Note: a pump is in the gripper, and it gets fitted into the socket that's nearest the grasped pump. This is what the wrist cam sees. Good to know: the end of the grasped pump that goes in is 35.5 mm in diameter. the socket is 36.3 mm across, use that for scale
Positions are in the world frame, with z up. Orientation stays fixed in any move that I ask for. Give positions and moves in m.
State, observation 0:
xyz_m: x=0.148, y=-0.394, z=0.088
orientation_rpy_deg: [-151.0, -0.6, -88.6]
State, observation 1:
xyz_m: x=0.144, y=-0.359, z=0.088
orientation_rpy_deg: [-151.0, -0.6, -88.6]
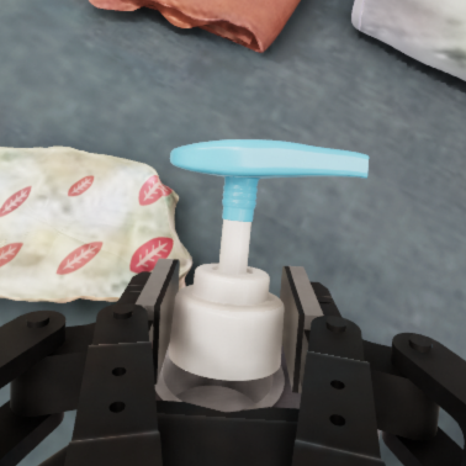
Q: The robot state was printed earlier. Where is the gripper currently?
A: x=0.144, y=-0.359, z=0.088

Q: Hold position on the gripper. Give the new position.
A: x=0.144, y=-0.359, z=0.088
